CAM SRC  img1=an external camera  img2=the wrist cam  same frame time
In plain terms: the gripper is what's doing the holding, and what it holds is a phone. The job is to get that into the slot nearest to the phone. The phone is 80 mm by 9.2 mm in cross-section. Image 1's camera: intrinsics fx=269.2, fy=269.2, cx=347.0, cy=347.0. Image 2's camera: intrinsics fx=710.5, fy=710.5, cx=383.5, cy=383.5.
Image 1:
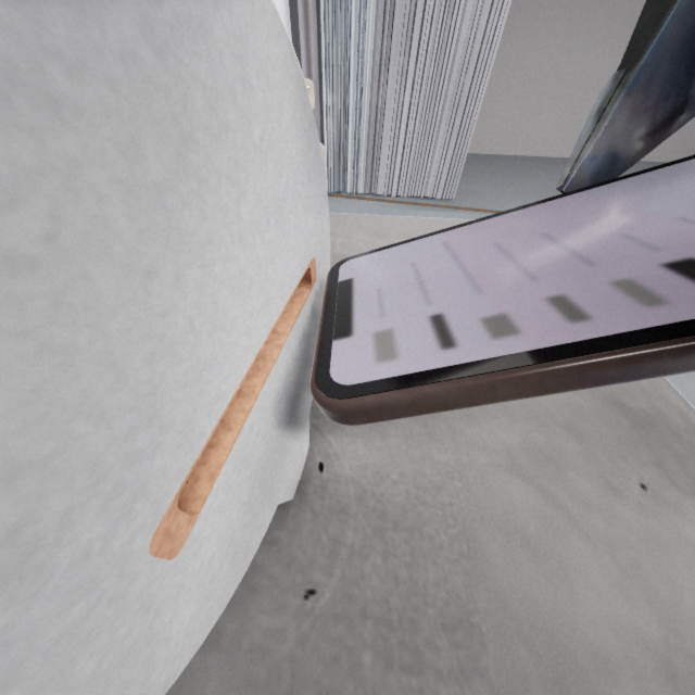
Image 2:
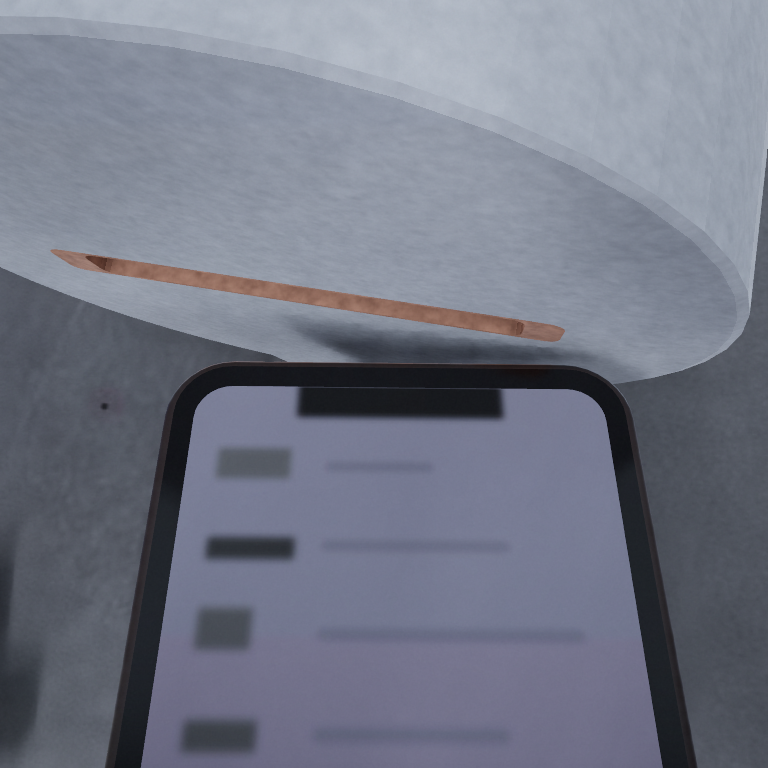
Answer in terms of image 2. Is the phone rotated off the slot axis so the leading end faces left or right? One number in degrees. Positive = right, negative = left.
-8

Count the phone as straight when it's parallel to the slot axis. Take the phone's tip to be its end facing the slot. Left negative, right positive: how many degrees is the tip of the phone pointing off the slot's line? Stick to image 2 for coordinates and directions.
-8°

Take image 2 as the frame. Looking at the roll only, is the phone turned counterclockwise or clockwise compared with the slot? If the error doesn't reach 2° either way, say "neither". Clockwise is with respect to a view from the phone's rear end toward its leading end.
clockwise

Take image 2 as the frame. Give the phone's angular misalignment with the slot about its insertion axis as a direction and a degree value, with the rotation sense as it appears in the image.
clockwise 4 deg

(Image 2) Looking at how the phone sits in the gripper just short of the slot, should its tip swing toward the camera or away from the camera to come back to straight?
Its tip should swing 21° toward the camera.

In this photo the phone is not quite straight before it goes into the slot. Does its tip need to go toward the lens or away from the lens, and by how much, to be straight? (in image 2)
Toward the lens, 21°

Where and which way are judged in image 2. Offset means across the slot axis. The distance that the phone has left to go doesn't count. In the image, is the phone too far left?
No

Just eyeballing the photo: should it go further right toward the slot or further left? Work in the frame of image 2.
It should go further left.

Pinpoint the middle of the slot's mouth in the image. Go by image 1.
[270, 352]

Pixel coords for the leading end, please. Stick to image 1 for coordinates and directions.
[323, 322]

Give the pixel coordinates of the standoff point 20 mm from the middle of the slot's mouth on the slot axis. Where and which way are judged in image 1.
[339, 363]

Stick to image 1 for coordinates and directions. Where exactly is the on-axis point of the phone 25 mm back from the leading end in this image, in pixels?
[396, 304]

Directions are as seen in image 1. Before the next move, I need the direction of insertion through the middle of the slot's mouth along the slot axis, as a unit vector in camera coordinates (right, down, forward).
[-0.98, -0.16, 0.11]

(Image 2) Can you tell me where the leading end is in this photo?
[399, 371]

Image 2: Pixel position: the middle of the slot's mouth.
[299, 295]

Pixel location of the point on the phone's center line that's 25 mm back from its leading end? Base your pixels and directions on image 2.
[399, 503]

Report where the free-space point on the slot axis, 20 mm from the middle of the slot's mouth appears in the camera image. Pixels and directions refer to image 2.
[277, 402]

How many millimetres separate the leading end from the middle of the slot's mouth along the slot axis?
10 mm

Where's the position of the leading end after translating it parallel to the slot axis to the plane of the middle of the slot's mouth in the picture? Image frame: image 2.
[409, 317]

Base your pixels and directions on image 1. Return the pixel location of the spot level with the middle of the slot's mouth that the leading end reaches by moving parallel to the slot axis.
[295, 318]
